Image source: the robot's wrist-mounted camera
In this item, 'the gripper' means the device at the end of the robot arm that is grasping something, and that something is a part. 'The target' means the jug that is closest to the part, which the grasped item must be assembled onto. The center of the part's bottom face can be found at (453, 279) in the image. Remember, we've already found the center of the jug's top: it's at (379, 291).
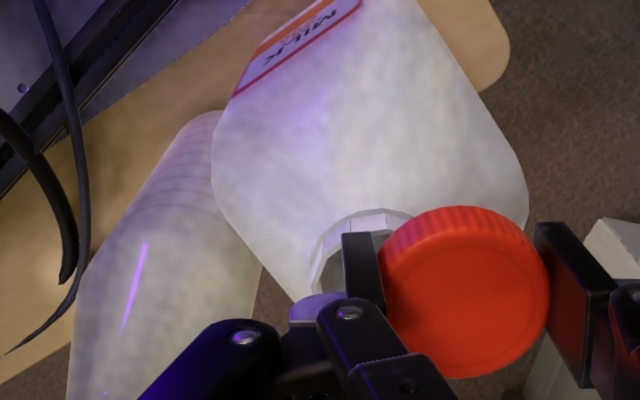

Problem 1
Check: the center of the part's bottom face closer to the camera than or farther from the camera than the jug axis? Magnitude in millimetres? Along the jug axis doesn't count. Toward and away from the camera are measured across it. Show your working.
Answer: Leading end at (453, 279), jug at (379, 291)
Gap along the axis ≈ 4.5 mm
Pushed straight on, it lands at (450, 269)
Its miss has a component of 8.0 px closer to the camera
Scale that way ≈ 3.53 px/mm
Offset = 8.0 / 3.53 = 2.3 mm
Final answer: closer, 2.3 mm
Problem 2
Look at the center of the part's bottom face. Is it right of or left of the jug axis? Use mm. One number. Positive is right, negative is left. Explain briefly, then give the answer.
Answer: Leading end at (453, 279), jug at (379, 291)
Gap along the axis ≈ 4.5 mm
Pushed straight on, it lands at (450, 269)
Its miss has a component of 73.6 px right
Scale that way ≈ 4.09 px/mm
Offset = 73.6 / 4.09 = 18.0 mm
Final answer: 18.0
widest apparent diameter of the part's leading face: 169 px
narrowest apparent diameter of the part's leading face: 143 px
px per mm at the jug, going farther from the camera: 3.5
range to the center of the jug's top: 17.5 cm
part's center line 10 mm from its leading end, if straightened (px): (459, 301)
